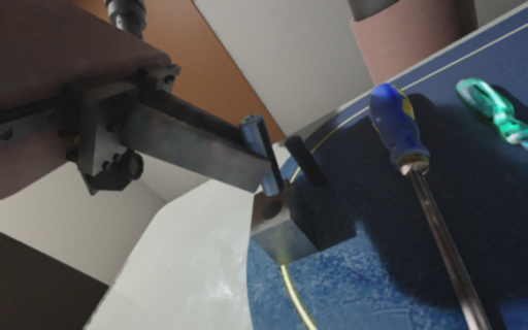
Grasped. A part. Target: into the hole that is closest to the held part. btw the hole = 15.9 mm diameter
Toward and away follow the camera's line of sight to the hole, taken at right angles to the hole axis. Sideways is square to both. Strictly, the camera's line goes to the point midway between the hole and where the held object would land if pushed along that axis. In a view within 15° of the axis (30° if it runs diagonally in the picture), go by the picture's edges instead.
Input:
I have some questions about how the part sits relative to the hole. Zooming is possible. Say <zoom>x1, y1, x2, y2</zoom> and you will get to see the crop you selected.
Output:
<zoom>160, 70, 320, 230</zoom>
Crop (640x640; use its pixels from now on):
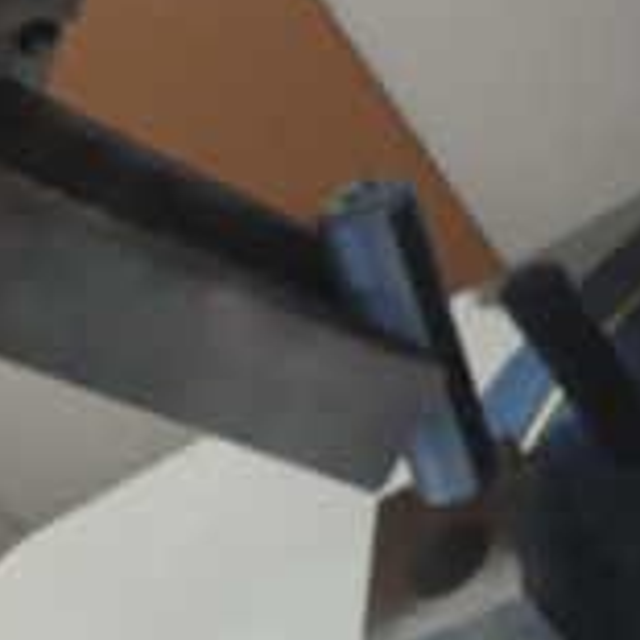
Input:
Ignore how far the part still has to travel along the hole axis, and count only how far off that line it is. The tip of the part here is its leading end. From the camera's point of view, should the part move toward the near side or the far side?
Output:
Toward the near side.
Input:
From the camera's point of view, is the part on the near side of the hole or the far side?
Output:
The far side.
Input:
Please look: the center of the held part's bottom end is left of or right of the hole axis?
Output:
Right
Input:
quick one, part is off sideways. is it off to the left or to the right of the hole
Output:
to the right
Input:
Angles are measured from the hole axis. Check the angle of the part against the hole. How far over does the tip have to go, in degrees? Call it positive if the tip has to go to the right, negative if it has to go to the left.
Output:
+17°
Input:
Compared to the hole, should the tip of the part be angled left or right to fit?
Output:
Right.
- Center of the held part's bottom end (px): (458, 478)
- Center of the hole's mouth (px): (448, 558)
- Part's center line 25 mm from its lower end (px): (413, 346)
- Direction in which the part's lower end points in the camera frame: [0.29, 0.83, 0.47]
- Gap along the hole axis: 0.008 m
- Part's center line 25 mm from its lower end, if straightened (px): (366, 367)
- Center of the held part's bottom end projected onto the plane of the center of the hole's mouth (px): (485, 510)
